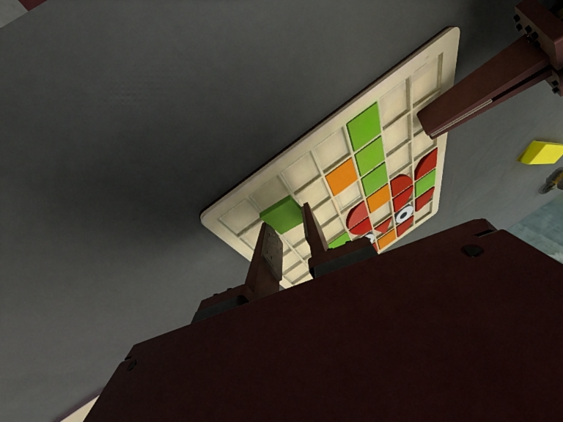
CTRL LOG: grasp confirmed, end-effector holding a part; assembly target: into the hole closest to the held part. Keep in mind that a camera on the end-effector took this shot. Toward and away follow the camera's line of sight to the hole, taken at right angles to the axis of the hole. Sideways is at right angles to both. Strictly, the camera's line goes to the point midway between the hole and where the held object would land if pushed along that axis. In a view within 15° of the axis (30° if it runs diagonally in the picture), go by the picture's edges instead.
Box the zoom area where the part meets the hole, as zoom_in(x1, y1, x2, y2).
zoom_in(230, 170, 330, 270)
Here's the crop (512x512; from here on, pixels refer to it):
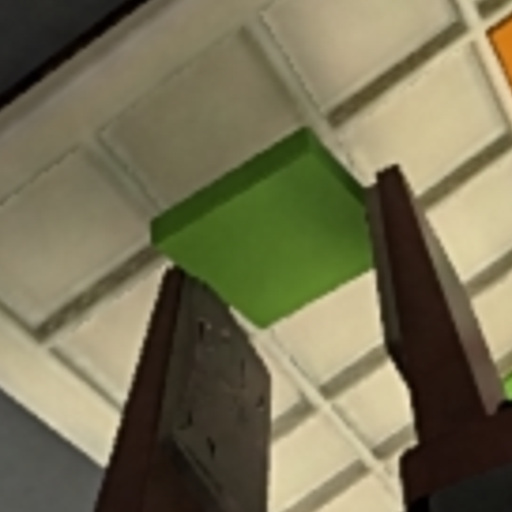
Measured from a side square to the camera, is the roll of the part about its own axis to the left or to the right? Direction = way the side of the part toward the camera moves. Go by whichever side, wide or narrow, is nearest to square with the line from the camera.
left
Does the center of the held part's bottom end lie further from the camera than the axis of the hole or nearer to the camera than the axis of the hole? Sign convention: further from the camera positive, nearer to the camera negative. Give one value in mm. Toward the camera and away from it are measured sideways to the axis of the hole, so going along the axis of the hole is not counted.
+4.3
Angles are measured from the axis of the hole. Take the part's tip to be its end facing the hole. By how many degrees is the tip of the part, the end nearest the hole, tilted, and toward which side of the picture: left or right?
15.9° to the right
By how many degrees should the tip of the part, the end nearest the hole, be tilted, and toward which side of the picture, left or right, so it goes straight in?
15.9° to the left
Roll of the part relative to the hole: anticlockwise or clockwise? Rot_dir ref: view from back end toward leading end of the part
anticlockwise
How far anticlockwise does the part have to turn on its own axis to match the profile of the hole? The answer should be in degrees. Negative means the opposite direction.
-8.6
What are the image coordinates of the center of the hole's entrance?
(214, 135)
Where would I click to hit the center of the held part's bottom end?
(278, 224)
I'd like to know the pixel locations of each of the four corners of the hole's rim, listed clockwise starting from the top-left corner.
(93, 131), (247, 22), (322, 139), (184, 237)
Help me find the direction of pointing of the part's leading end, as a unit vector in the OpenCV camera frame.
[-0.14, -0.70, 0.70]
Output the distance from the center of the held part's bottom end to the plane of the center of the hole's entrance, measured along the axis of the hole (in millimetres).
19.3 mm
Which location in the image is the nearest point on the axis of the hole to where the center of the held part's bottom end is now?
(263, 208)
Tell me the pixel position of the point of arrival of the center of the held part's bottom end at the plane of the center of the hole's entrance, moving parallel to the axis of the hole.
(228, 152)
